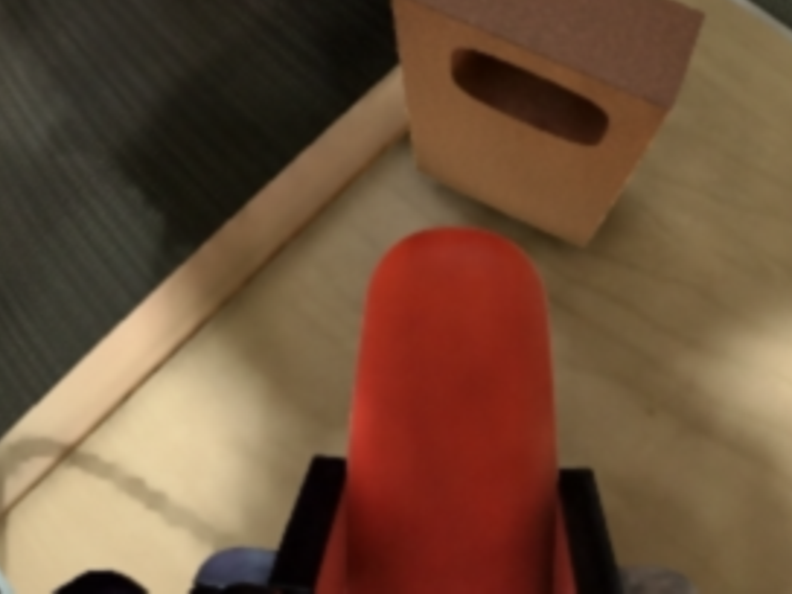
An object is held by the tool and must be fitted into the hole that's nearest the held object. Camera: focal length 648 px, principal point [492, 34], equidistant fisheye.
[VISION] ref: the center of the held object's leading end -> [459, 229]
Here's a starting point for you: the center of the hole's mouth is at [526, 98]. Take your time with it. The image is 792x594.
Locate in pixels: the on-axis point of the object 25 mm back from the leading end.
[455, 357]
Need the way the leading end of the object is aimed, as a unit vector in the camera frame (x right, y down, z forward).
[0.02, -0.92, 0.40]
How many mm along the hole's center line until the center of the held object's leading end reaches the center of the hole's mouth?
29.8 mm
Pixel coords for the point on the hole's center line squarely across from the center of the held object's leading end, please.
[460, 222]
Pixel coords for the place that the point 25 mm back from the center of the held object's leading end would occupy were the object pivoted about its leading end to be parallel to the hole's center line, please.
[397, 341]
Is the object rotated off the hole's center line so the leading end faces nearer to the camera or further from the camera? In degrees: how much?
nearer, 8°
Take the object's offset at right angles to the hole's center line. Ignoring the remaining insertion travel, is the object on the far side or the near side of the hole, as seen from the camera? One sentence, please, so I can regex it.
It is on the far side.
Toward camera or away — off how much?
4.6 mm away from the camera.
